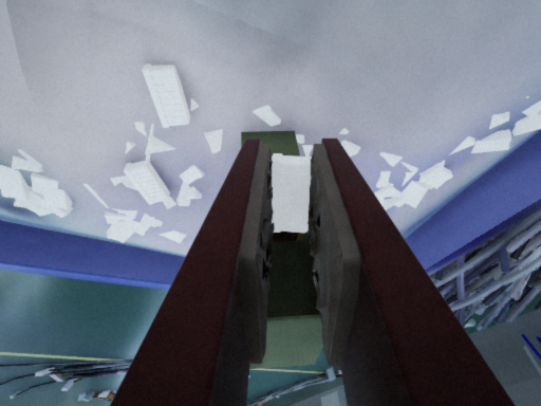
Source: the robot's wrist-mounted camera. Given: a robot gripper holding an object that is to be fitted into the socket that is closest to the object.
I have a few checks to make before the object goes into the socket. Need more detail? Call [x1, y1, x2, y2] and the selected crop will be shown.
[230, 120, 370, 260]
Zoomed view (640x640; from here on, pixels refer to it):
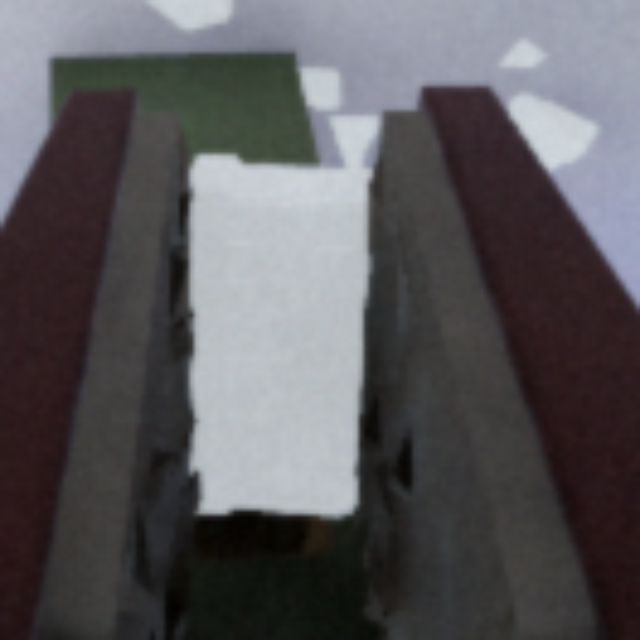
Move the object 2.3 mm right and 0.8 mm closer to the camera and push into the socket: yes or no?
No. That move goes the wrong way. Tilt the object's back end 4° right and 15° closer to the camera, pivoting on its leading end. Roll it 13° counterclockwise, as seen from its back end. Move the object 2.3 mm left and 0.8 mm closer to the camera. Then guide it straight in.
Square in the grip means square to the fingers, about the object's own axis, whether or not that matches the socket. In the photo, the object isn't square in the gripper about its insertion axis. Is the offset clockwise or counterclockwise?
Clockwise
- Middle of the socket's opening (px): x=234, y=516
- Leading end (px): x=275, y=496
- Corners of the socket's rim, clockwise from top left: x=143, y=480, x=315, y=473, x=329, y=552, x=148, y=561
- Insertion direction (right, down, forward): [-0.02, 0.69, 0.73]
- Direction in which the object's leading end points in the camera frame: [0.02, 0.85, 0.52]
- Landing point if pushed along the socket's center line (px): x=274, y=508
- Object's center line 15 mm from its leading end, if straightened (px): x=296, y=312
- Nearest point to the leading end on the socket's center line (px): x=235, y=503
